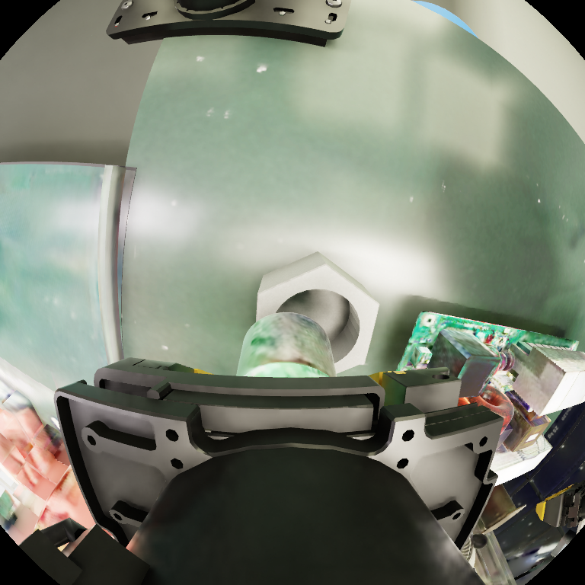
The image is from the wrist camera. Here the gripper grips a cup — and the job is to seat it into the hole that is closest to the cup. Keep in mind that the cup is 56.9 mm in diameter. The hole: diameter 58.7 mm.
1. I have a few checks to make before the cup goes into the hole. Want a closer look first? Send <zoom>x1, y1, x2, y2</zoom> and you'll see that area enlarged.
<zoom>170, 240, 420, 490</zoom>
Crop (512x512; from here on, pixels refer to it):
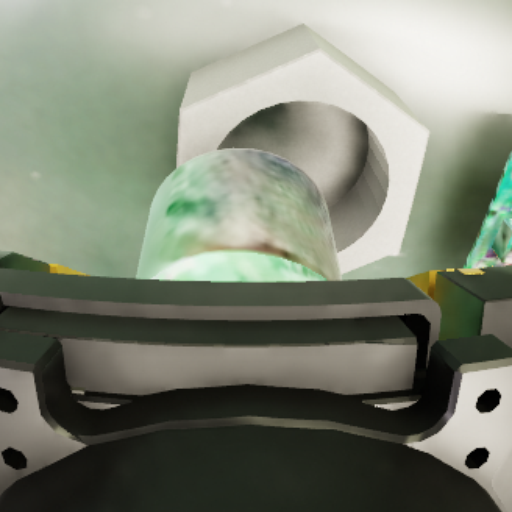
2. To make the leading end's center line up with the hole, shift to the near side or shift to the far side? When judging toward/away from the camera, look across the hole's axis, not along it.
near side
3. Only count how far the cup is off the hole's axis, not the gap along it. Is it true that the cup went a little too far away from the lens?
Yes
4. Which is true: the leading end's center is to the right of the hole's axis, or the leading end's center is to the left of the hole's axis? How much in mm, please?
20.4 mm left
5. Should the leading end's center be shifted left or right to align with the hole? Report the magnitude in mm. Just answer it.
20.4 mm right
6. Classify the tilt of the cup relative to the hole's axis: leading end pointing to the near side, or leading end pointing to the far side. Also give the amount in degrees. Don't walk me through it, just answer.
2 degrees to the near side
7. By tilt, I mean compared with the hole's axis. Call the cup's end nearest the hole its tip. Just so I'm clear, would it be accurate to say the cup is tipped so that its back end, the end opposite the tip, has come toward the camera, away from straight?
No
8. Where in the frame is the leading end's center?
[239, 227]
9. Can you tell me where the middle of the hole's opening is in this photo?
[299, 188]
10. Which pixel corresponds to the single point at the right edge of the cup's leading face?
[328, 217]
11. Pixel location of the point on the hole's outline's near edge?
[292, 100]
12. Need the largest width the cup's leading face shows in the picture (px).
178
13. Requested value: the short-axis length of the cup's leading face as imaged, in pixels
147
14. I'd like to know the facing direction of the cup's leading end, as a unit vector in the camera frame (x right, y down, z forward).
[-0.02, -0.36, 0.93]
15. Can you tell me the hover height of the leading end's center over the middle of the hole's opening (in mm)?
5.4
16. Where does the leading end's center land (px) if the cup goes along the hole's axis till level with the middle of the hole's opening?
[239, 218]
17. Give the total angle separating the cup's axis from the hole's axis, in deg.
2
